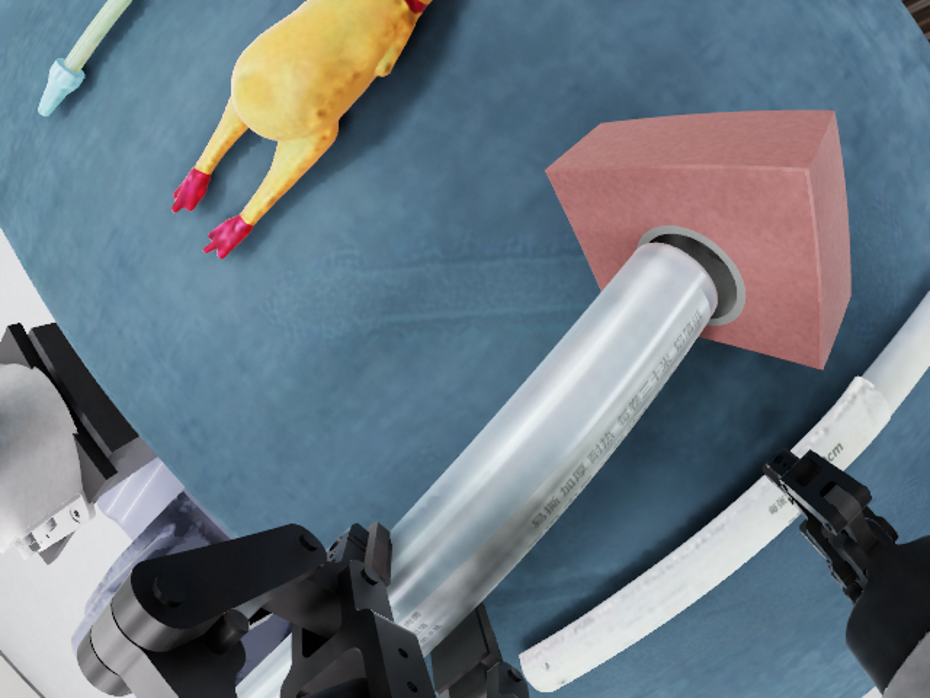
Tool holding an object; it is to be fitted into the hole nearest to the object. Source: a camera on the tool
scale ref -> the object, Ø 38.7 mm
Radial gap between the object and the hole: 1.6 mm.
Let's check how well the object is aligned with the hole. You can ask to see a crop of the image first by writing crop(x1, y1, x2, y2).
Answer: crop(330, 190, 810, 670)
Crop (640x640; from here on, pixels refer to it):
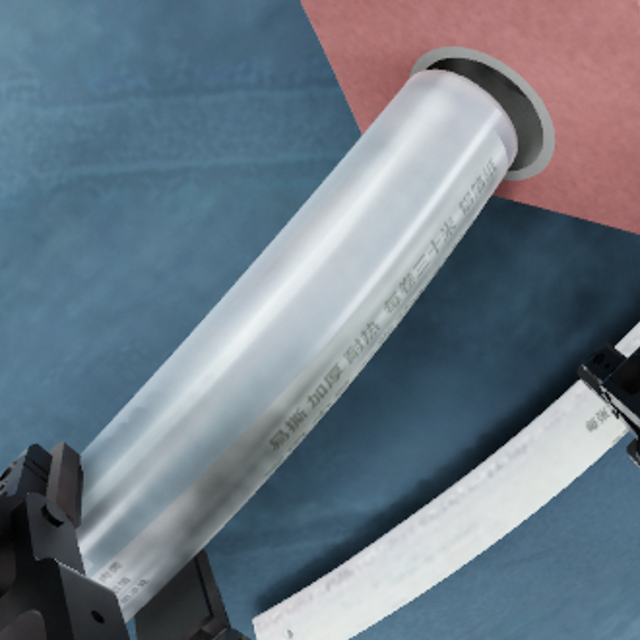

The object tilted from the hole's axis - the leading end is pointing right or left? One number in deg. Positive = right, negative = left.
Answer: 0

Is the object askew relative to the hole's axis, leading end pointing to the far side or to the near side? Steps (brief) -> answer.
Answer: Leading end at [463, 116]
50 mm back along its center line: [365, 245]
If it were straight, that would be at [370, 238]
The difference has a component of 9.0 px to the far side
At about 1.64 px/mm, that's 9.0 / 1.64 = 5.5 mm
Its rear end leans asin(5.5 / 50) = 6° that way, so its leading end points to the near side
So: near side

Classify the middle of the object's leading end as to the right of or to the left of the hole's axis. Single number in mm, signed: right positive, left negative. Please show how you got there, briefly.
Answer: Leading end at [463, 116], hole at [479, 117]
Gap along the axis ≈ 3.0 mm
Pushed straight in, it lands at [468, 110]
Its miss has a component of 12.9 px left
Scale that way ≈ 3.4 px/mm
Offset = 12.9 / 3.4 = 3.8 mm
So: -3.8
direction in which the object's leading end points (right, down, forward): [0.67, -0.72, 0.17]
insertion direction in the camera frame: [0.67, -0.69, 0.28]
